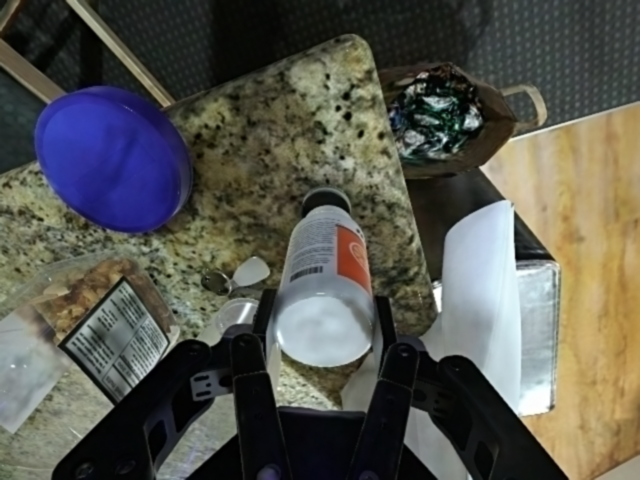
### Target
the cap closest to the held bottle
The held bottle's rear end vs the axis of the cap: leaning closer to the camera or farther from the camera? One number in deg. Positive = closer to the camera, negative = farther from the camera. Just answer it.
+0.8

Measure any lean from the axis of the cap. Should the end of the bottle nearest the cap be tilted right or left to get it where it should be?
right

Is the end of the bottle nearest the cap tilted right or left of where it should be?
left

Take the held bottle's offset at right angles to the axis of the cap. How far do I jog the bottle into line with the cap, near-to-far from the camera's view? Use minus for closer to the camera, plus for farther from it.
+4.0 mm

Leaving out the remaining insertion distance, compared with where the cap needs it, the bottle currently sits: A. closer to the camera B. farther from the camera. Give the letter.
A

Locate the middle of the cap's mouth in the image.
[325, 214]

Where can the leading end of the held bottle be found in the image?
[328, 228]

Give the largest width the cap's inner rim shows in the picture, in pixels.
47 px

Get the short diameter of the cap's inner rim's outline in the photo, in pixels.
41 px

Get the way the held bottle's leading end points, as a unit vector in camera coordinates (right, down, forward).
[0.04, -0.51, 0.86]

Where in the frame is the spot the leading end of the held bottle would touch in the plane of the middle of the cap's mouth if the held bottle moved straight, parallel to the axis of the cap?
[330, 210]

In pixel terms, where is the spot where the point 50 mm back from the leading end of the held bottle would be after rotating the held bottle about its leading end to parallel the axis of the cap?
[321, 268]
